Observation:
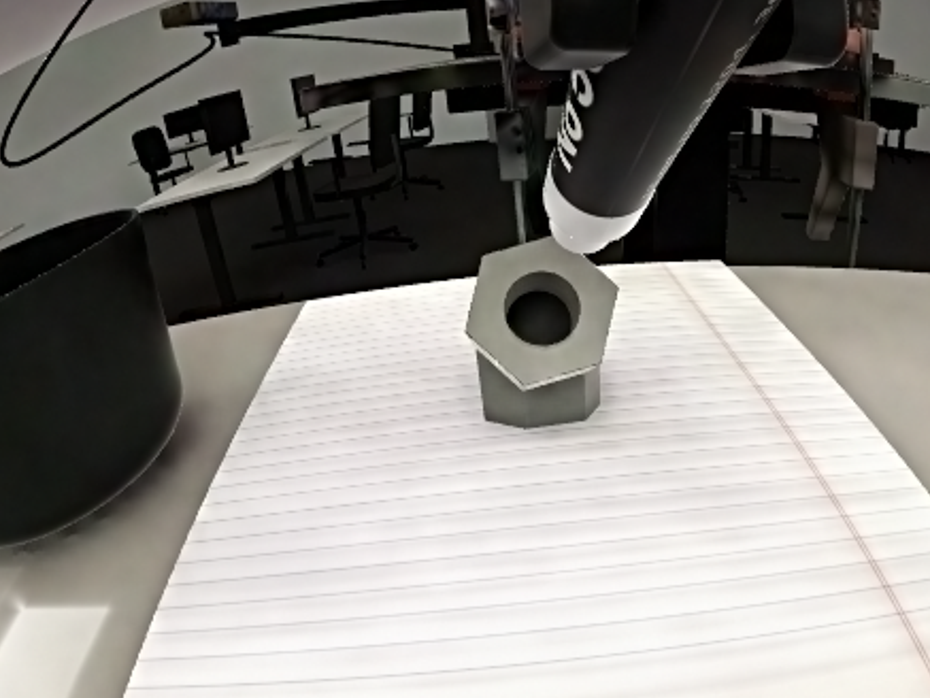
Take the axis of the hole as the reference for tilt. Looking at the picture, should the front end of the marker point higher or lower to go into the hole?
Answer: higher

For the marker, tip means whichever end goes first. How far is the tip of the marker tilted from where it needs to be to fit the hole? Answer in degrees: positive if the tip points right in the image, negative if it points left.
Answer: -3.4°

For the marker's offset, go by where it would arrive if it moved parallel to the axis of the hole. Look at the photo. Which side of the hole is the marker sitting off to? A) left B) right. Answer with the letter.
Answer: B

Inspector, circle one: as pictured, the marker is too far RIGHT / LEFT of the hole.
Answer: Right

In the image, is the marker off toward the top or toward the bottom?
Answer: Top

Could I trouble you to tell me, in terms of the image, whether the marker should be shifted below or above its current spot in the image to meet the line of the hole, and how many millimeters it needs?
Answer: Below, 11.3 mm

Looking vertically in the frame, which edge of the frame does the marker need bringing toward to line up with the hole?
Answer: The bottom edge
